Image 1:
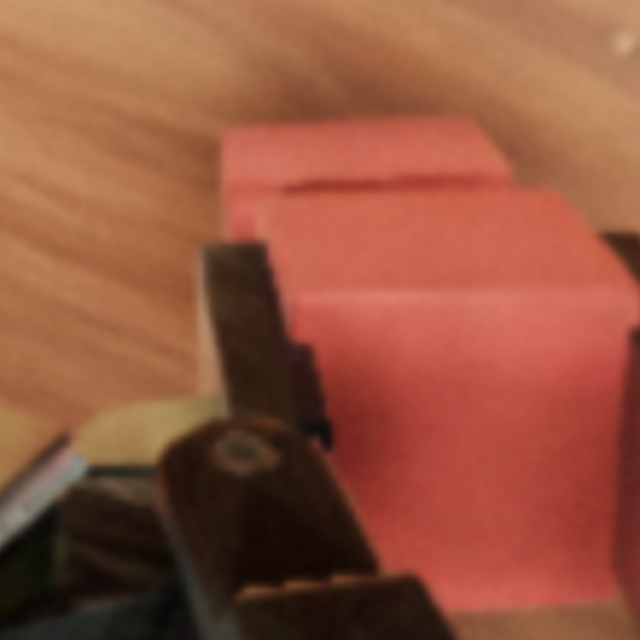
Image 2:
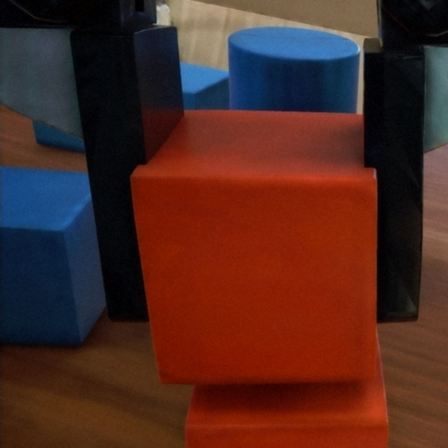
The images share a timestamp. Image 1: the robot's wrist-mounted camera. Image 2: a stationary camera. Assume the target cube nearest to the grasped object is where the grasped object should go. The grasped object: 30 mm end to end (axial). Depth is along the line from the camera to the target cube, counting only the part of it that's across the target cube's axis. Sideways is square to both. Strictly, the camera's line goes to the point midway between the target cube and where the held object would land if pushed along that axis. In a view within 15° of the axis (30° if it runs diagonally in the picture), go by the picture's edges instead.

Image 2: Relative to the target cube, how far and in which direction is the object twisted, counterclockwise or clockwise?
It's twisted 3.4° clockwise.
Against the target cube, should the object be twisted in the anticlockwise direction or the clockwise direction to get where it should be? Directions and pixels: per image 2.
anticlockwise
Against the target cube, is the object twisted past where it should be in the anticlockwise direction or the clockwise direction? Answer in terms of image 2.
clockwise
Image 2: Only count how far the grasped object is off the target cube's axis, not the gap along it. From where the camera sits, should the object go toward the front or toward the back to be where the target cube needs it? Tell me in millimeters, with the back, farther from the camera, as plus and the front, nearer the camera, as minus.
+0.7 mm
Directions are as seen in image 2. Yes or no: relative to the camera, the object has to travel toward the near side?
No
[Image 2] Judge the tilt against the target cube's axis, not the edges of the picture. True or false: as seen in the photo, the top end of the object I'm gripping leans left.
True
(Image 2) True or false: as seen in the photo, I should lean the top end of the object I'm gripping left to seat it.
False
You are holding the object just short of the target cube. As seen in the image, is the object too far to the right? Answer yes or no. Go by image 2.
No
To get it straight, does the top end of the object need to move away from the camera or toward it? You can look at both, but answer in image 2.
Toward
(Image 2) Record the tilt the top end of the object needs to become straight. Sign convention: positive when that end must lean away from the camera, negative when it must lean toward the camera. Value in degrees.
-2.8°
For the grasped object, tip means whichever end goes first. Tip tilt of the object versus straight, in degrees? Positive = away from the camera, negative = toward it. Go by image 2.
-2.8°
